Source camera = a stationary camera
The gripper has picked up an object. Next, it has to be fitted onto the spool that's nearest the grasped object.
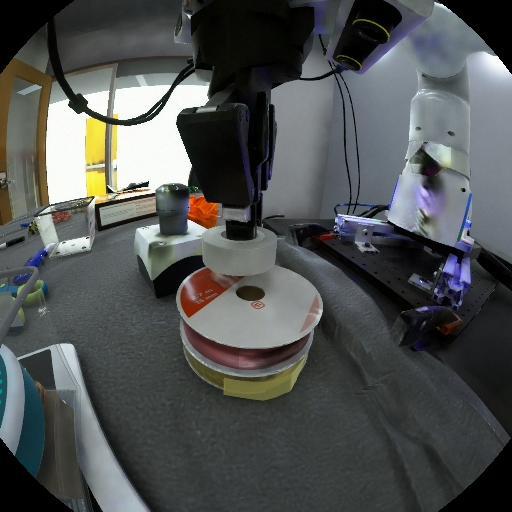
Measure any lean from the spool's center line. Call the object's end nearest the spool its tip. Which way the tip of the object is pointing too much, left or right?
It points too much to the right.

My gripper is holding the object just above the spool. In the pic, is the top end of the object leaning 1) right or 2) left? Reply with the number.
2

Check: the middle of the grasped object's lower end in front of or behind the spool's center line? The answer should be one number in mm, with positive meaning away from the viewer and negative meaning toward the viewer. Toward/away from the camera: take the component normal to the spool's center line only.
25.1

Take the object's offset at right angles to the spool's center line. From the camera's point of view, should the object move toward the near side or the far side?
Toward the near side.

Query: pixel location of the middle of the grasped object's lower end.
[239, 258]

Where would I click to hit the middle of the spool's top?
[250, 292]

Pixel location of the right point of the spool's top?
[320, 294]

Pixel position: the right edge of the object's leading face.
[275, 259]

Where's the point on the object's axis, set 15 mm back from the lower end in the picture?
[239, 239]

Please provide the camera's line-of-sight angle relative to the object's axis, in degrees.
65°

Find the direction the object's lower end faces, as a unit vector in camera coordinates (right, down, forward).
[-0.05, 0.91, 0.41]

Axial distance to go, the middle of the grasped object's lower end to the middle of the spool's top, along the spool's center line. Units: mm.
12.7 mm

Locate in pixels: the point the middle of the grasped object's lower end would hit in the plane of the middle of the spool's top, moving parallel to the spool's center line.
[238, 273]
